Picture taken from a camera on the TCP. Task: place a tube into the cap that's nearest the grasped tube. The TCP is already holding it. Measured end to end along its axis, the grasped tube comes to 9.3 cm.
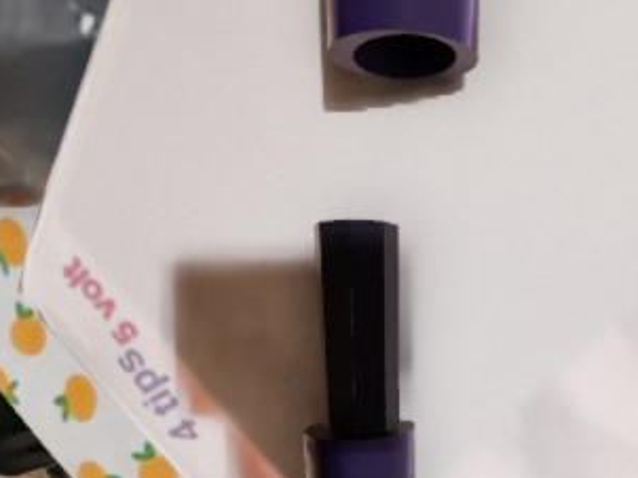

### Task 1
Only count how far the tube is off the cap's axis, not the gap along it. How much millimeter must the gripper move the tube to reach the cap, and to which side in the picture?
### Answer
8 mm to the right
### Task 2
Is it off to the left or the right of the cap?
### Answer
left
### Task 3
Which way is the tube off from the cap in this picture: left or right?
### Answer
left
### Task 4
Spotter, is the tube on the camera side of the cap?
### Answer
No
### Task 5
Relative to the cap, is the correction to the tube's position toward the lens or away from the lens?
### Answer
Toward the lens
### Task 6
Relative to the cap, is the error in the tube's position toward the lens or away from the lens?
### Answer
Away from the lens
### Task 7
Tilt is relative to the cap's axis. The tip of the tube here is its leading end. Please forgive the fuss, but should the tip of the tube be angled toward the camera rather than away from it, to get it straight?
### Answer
Yes
